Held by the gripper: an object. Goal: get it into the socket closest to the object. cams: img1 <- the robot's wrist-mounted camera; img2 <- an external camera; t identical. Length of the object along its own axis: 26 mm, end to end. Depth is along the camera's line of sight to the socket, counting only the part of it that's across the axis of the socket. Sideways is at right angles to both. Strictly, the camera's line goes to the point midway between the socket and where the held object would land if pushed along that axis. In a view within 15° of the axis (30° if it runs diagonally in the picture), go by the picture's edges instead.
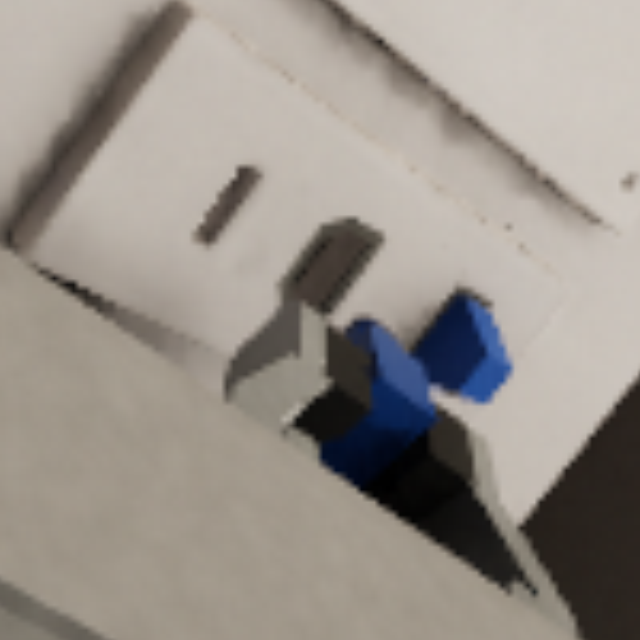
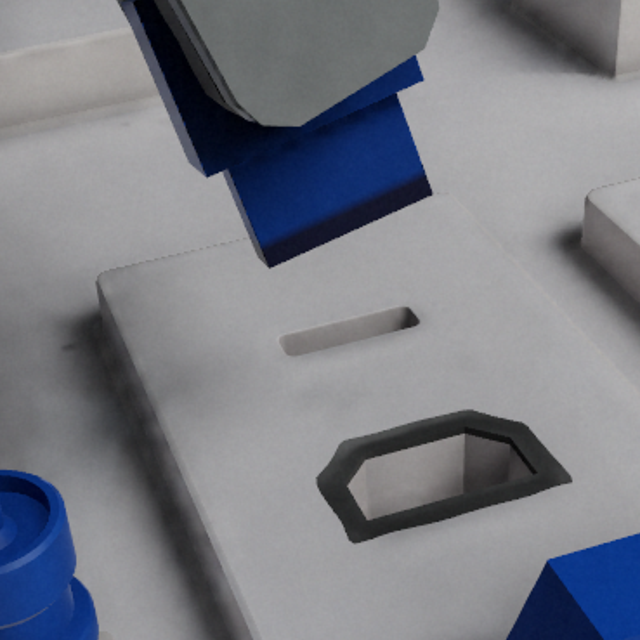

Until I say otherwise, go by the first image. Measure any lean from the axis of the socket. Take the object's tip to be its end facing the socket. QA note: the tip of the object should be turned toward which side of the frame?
Left
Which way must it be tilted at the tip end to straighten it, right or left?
left
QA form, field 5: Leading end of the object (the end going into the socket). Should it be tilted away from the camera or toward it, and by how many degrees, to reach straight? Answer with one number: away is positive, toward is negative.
-17°
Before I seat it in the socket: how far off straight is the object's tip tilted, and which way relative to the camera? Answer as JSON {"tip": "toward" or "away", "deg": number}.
{"tip": "away", "deg": 17}
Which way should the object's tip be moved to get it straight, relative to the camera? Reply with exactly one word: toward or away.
toward
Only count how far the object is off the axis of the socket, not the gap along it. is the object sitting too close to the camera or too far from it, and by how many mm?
too close to the camera, 5.4 mm
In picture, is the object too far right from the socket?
No
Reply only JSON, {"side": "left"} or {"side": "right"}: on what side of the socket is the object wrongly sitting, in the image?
{"side": "left"}
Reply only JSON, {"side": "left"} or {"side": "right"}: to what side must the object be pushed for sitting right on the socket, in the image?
{"side": "right"}
